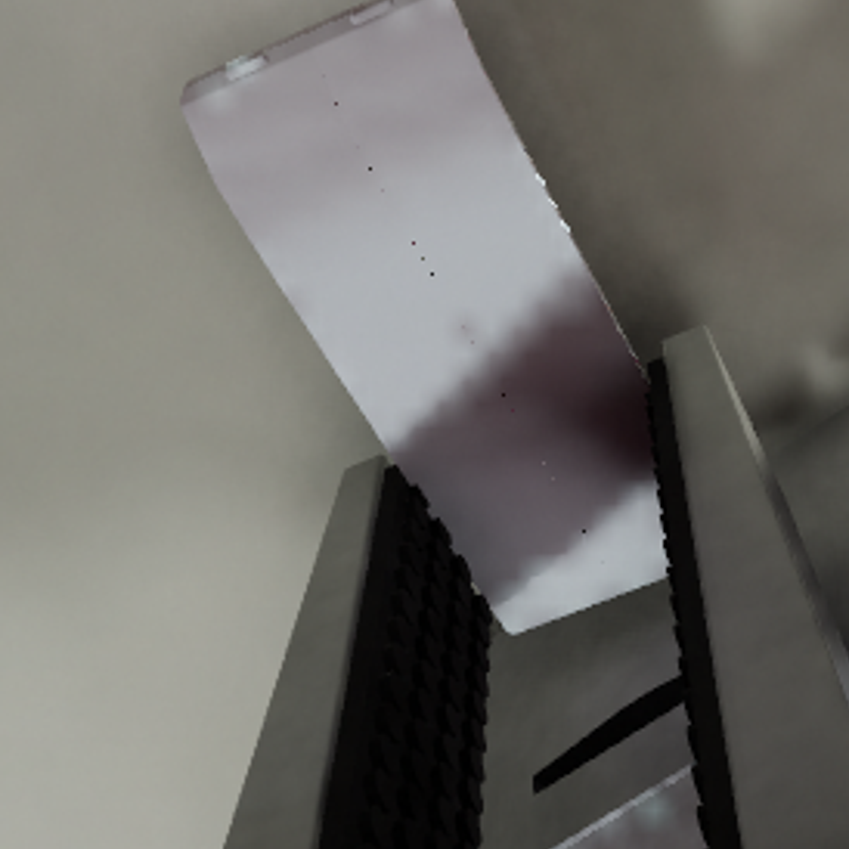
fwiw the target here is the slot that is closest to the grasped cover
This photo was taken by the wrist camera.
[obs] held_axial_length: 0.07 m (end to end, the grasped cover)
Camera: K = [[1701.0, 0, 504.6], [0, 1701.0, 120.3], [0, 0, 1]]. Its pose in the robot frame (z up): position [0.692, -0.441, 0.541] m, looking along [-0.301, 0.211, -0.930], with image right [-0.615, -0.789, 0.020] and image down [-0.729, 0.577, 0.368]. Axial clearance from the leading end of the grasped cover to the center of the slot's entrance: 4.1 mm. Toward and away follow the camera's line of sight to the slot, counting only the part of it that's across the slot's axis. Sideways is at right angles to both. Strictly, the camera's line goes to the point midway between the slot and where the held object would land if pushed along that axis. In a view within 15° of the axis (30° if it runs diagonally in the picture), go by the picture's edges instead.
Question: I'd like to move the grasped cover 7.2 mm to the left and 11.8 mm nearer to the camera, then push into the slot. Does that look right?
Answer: Not yet. Tilt the grasped cover's rear end 9° to the left and 12° further from the camera, pivoting on its leading end. Then make that move, and guide it straight in.
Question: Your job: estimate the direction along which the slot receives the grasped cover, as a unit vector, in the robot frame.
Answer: [-1.00, 0.00, 0.00]
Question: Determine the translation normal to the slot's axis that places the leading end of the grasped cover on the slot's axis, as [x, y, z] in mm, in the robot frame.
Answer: [0.0, 2.2, 13.6]
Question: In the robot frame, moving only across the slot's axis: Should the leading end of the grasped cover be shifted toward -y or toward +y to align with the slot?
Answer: +y
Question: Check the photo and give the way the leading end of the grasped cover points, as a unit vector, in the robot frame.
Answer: [-0.97, 0.23, -0.13]
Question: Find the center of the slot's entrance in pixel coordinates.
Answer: (639, 713)
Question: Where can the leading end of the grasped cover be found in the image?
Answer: (621, 586)
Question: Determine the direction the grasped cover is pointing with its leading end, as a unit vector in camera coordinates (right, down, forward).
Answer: [0.41, 0.79, 0.46]
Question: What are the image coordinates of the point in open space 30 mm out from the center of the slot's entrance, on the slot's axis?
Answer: (446, 508)
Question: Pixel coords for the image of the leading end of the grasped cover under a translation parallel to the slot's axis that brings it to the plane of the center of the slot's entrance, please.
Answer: (644, 612)
